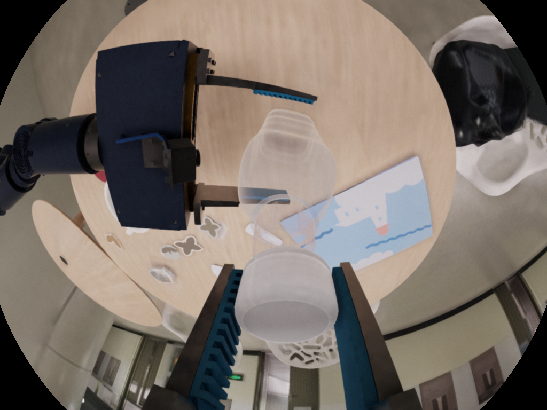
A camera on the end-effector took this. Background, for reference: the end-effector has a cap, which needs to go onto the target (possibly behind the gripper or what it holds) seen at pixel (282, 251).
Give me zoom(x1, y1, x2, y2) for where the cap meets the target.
zoom(210, 200, 390, 380)
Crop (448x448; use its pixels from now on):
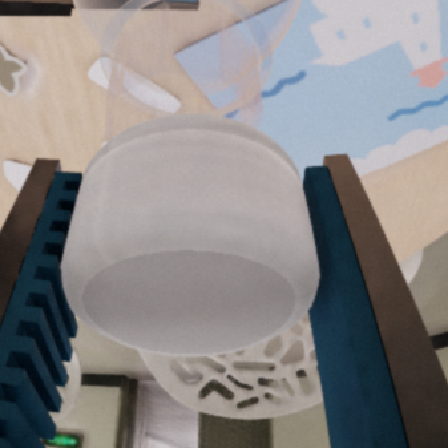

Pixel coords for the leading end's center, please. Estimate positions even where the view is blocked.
(191, 189)

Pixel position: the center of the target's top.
(181, 126)

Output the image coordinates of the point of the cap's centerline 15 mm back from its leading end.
(189, 268)

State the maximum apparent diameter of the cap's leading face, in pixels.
206 px

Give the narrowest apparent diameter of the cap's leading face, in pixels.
143 px

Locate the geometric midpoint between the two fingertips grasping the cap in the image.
(192, 207)

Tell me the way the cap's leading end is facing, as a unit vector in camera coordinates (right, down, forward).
[0.06, -0.43, 0.90]

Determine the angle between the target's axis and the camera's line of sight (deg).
47°

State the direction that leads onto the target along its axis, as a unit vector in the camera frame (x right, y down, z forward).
[0.07, -0.55, 0.83]

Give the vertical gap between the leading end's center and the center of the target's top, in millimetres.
11.7 mm

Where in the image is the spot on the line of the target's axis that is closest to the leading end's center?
(178, 182)

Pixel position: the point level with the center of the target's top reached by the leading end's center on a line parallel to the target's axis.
(193, 133)

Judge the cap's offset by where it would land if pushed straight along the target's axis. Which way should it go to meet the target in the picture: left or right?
Left

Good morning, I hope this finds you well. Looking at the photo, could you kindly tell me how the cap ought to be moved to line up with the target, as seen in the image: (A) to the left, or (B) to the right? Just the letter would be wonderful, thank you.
A

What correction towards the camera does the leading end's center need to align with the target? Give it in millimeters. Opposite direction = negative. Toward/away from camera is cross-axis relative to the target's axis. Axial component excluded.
1.6

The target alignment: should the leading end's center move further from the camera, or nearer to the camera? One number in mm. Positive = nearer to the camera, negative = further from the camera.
1.6

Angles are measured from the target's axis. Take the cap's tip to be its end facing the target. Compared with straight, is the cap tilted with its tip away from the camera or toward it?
It's tilted with its tip away from the camera.

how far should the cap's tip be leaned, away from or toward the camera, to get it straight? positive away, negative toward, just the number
-8°
